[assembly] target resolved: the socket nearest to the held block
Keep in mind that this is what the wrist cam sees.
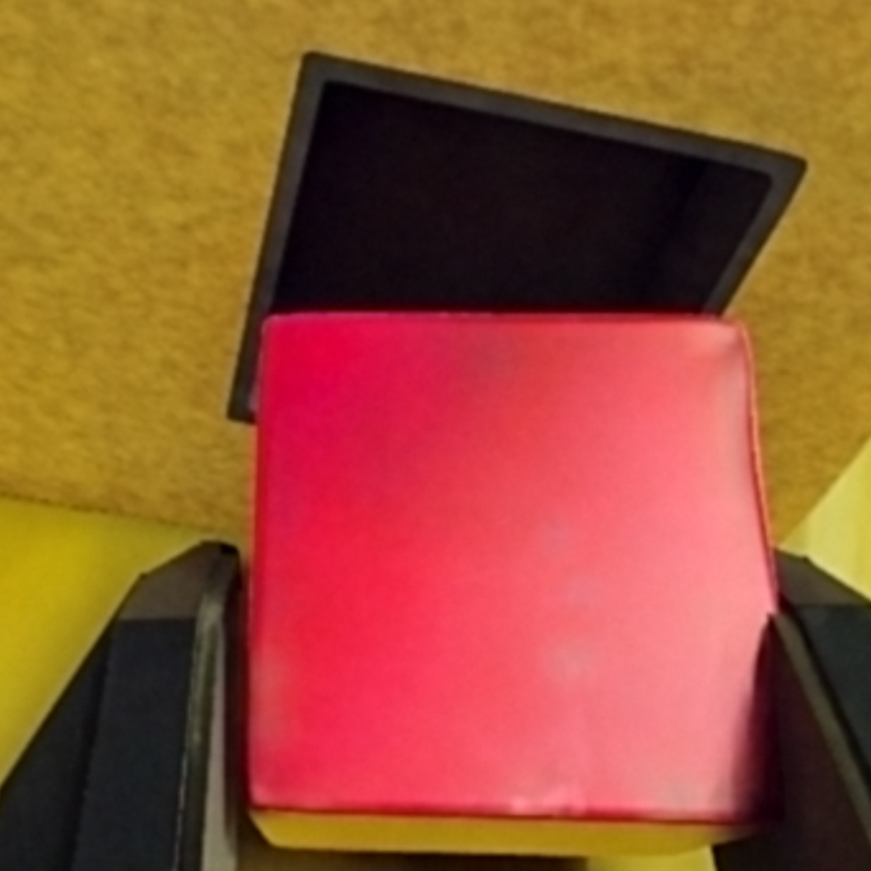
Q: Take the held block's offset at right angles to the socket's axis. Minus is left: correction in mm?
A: 0.7 mm
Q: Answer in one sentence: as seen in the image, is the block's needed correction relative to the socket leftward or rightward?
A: Its needed correction is rightward.
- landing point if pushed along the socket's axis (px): (478, 335)
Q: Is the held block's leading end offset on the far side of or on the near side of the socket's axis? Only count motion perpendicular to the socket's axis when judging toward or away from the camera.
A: far side
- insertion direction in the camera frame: [0.08, -0.79, 0.61]
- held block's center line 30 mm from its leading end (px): (486, 728)
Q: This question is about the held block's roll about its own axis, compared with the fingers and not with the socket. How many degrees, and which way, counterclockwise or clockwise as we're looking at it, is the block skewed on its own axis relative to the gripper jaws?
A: 1.6 degrees clockwise
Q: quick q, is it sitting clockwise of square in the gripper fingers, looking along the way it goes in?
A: yes
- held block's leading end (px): (480, 407)
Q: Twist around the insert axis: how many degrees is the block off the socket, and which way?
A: 11.5°, counterclockwise
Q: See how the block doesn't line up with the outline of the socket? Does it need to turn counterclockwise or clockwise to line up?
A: clockwise
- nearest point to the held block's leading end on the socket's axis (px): (487, 378)
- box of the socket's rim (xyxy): [245, 78, 785, 476]
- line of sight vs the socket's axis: 42.2 deg
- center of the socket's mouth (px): (485, 306)
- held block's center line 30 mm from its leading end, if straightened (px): (486, 682)
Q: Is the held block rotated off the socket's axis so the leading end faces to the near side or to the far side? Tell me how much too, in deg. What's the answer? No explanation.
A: near side, 21.1 deg
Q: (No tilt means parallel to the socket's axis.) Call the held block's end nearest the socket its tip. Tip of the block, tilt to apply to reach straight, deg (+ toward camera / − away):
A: -21.1°
